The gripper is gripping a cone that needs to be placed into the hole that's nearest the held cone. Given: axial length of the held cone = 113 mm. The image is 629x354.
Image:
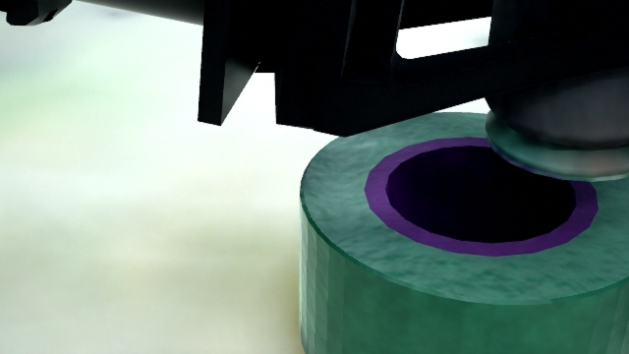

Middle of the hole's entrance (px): (480, 190)
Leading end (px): (573, 137)
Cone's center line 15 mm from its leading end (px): (580, 89)
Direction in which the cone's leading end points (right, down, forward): [0.01, 0.86, 0.51]
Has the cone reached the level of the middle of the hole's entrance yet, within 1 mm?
No
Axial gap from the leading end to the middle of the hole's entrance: 15 mm
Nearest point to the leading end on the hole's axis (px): (485, 145)
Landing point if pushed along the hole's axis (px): (565, 182)
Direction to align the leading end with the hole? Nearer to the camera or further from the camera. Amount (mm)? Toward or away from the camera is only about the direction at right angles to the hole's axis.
Nearer, 11 mm
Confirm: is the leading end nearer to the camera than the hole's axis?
No
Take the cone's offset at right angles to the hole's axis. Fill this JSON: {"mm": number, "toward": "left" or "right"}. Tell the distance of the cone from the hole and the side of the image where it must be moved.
{"mm": 23, "toward": "left"}
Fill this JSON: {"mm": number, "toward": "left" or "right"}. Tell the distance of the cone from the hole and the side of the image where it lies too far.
{"mm": 23, "toward": "right"}
